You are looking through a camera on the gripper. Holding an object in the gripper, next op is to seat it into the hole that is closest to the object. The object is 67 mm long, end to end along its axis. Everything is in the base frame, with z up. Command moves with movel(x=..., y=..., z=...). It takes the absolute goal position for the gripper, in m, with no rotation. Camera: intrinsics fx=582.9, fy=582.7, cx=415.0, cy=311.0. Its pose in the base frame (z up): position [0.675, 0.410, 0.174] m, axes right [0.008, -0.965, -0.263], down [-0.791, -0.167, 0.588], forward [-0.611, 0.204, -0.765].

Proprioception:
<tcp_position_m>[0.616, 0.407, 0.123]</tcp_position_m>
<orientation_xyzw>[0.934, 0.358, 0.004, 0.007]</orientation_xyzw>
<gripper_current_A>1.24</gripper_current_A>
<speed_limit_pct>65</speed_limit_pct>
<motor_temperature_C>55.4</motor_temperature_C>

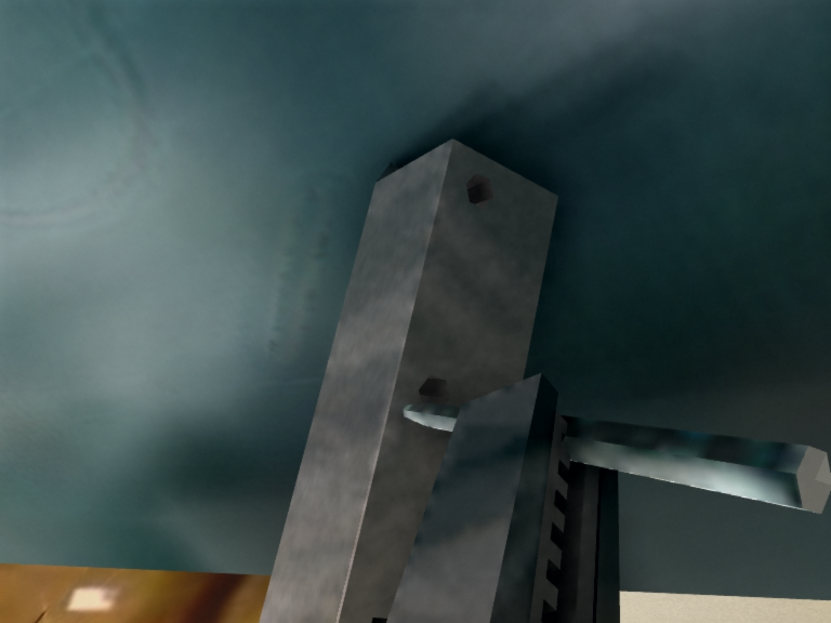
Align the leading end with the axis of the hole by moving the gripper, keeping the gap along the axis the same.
movel(x=0.616, y=0.403, z=0.117)
